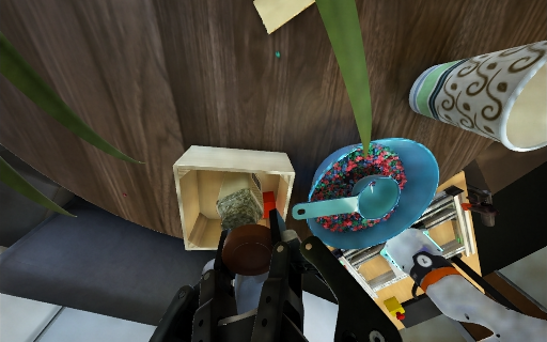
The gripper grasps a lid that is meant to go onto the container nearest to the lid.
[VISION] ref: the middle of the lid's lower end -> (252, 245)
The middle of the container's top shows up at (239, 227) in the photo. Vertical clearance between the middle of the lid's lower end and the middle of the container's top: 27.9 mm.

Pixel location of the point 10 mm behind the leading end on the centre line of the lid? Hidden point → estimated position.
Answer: (251, 255)
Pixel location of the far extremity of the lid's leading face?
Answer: (250, 264)
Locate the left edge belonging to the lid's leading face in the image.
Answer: (223, 244)
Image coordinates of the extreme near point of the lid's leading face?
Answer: (253, 223)
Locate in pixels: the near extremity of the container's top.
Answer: (239, 212)
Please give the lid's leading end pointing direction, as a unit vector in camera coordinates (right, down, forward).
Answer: [-0.07, -0.41, 0.91]
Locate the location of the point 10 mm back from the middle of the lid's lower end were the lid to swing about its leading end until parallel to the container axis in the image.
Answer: (252, 256)
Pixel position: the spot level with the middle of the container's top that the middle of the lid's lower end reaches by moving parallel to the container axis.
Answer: (252, 220)
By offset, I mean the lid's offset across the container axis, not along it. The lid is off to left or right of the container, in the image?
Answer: Right
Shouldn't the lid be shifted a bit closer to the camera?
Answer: No
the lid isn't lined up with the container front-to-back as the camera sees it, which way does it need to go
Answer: back, away from the camera
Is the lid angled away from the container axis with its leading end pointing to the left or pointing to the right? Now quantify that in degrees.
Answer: Right, 2 degrees
